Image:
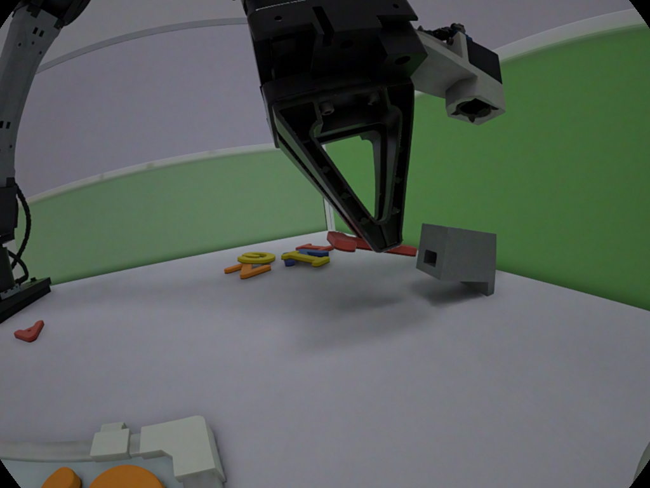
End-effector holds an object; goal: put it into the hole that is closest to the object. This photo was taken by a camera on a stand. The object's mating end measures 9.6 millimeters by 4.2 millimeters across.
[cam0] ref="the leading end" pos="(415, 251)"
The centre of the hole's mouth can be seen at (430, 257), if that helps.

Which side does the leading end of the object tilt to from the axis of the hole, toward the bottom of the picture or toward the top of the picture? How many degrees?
3 degrees down
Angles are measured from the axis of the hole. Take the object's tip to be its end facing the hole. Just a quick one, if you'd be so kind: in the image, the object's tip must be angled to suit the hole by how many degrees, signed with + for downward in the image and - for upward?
-3°
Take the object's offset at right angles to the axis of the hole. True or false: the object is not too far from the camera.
True
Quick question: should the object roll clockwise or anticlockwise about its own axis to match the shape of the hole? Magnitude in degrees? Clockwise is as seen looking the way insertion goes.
2 degrees anticlockwise
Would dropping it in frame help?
Yes
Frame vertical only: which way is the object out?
Toward the top
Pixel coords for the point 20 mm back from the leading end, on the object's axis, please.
(379, 246)
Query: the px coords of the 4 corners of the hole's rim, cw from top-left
(425, 248), (437, 252), (435, 267), (423, 262)
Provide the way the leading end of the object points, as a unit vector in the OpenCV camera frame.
[0.98, 0.14, 0.14]
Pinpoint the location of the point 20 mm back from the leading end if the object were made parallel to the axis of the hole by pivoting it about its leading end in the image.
(379, 248)
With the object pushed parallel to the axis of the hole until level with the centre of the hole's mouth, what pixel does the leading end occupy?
(433, 252)
